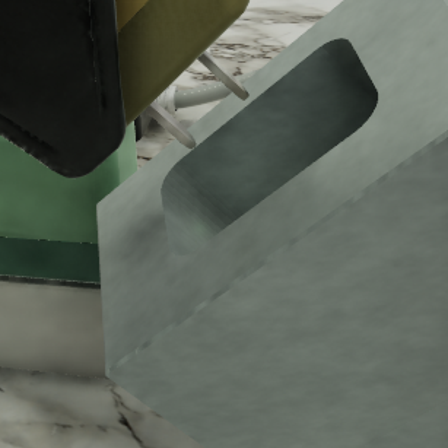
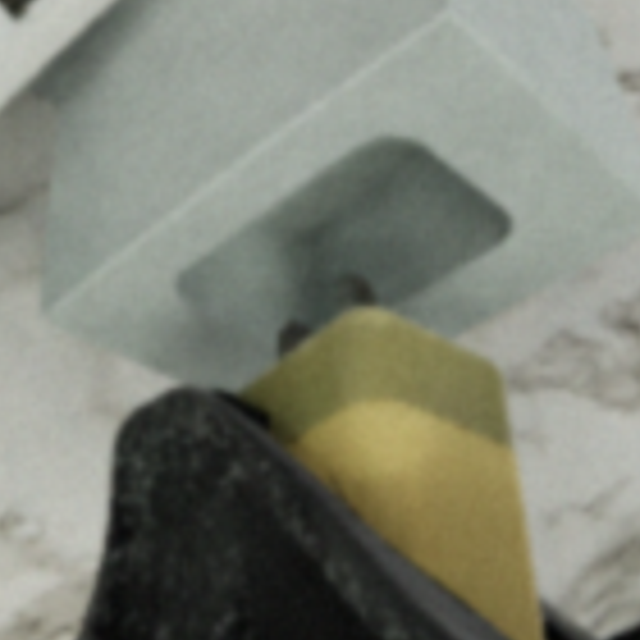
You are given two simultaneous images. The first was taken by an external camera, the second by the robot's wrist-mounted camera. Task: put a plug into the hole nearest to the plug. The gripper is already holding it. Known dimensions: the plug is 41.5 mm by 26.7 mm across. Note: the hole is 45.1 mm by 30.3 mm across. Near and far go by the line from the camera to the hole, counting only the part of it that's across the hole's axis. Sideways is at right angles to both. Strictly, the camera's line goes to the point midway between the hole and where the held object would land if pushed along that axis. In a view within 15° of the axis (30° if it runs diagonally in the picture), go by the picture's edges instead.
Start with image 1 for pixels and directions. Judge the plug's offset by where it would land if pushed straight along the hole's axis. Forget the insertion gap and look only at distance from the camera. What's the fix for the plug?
Move it toward the camera.
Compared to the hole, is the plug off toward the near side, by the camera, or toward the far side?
Toward the far side, 3 mm.
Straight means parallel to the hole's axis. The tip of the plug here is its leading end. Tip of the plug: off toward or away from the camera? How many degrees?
Toward, 1.6°
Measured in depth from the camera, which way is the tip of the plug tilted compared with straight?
Toward the camera
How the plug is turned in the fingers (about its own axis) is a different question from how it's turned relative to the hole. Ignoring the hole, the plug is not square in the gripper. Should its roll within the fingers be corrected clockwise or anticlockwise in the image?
Clockwise
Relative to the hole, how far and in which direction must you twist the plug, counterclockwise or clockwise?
Twist it 7.1° clockwise.
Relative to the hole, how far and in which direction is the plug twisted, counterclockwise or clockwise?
It's twisted 7.1° counterclockwise.
